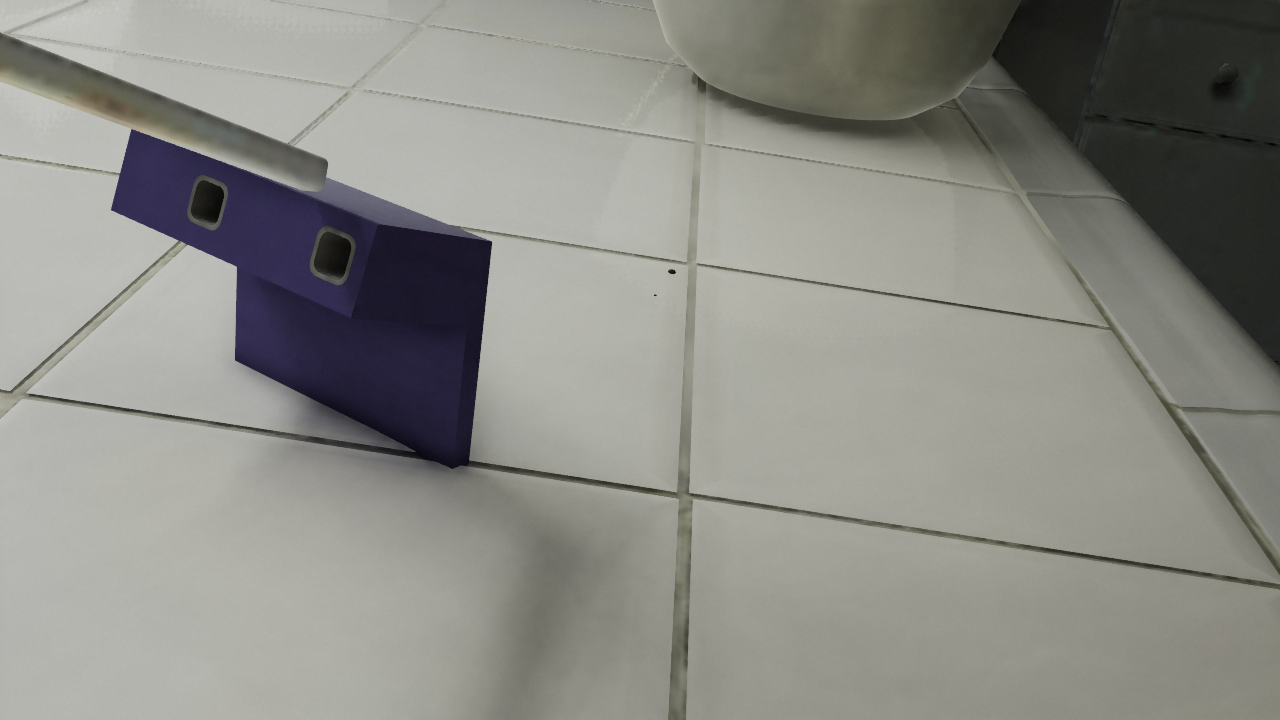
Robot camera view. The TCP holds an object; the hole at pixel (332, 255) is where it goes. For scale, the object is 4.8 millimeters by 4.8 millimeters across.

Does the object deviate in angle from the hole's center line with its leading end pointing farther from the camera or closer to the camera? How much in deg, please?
farther, 1.1°

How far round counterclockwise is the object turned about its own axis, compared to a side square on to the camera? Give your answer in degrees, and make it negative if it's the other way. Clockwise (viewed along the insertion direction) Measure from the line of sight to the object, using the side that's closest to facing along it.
12.9
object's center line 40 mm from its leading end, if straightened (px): [65, 126]

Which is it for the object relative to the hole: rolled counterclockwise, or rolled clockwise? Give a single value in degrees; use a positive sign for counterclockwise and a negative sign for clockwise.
13.5

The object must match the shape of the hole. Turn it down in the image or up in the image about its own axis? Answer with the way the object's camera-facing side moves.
down
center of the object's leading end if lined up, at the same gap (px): [319, 254]

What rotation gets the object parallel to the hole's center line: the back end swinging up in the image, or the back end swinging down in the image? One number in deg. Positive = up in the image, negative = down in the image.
-6.7

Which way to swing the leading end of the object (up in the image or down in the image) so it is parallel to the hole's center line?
up
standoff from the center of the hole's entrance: 2.7 mm

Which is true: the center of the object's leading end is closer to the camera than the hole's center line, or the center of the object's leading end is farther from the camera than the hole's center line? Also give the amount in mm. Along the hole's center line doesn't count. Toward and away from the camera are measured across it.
farther, 3.1 mm

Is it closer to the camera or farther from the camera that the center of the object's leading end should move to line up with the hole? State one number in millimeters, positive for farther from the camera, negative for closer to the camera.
-3.1
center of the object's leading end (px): [313, 174]
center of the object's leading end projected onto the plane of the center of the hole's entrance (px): [326, 176]
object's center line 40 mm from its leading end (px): [77, 85]
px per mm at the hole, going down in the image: 7.2
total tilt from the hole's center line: 6.7°
